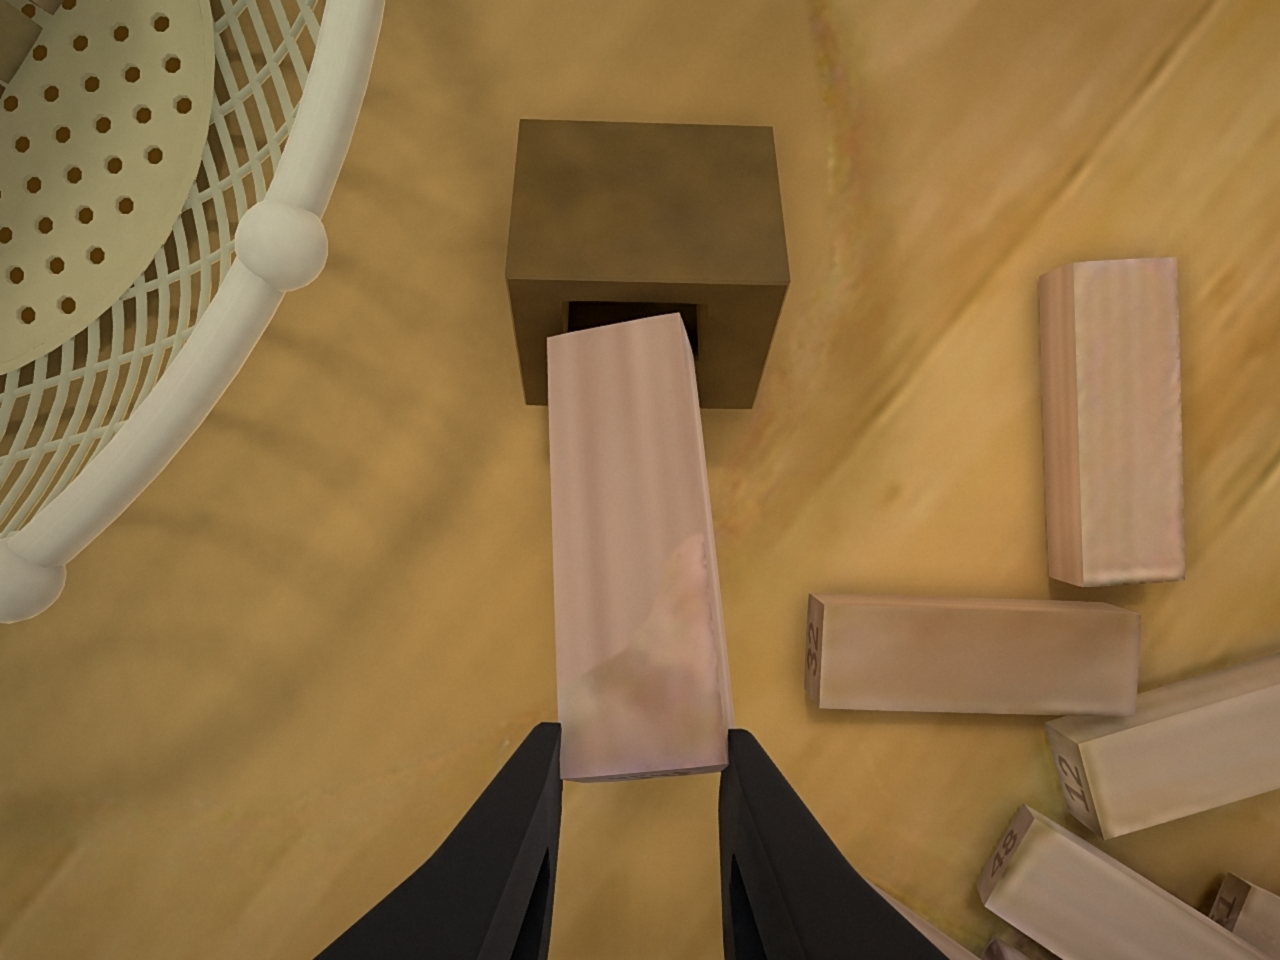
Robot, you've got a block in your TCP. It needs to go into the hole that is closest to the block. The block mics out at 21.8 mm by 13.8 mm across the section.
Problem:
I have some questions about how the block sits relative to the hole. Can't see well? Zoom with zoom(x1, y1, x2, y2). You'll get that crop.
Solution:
zoom(270, 240, 890, 860)
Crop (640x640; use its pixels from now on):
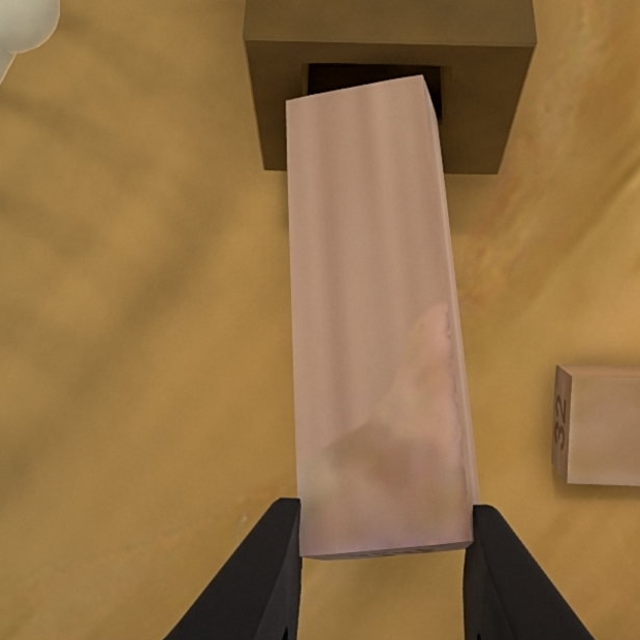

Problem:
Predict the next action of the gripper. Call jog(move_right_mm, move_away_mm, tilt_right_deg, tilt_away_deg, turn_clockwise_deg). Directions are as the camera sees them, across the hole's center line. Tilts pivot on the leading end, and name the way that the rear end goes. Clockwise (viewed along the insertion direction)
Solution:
jog(1.9, 0.0, -4, -5, 15)

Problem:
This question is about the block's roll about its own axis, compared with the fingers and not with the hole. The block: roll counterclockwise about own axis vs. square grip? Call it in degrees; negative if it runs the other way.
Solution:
+13.5

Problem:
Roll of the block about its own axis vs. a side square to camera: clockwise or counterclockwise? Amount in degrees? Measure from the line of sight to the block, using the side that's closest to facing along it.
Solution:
counterclockwise, 11.7°
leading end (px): (363, 109)
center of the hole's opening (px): (375, 95)
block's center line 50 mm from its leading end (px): (386, 425)
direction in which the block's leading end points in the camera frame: [-0.07, -0.92, 0.40]
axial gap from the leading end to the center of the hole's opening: 2.7 mm
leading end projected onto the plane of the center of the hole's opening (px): (363, 95)
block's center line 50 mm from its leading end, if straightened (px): (361, 419)
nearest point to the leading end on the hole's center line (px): (375, 109)
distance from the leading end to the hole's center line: 1.9 mm
